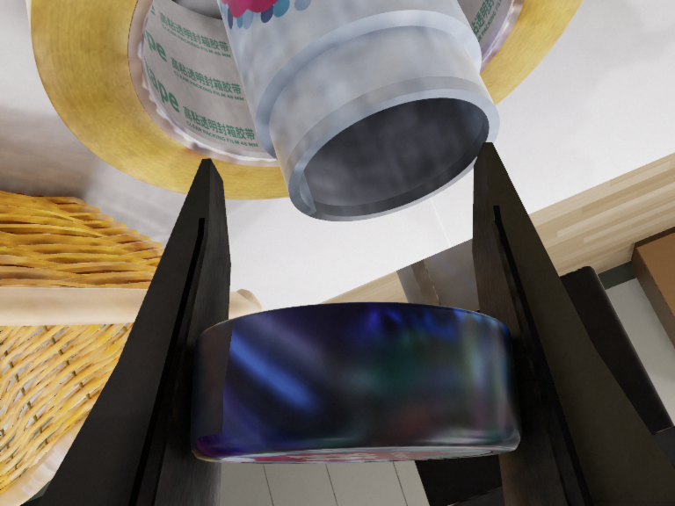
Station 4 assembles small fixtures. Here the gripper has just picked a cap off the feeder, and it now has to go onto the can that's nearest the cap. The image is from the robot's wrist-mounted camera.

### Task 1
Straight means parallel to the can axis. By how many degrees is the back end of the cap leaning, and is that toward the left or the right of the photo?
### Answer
16°, toward the left.
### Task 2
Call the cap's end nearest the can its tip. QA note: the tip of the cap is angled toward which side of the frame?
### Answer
Right
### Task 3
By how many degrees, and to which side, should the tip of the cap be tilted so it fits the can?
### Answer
16° to the left
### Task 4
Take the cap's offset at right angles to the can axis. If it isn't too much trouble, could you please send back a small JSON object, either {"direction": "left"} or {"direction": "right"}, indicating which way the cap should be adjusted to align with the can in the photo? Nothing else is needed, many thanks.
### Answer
{"direction": "right"}
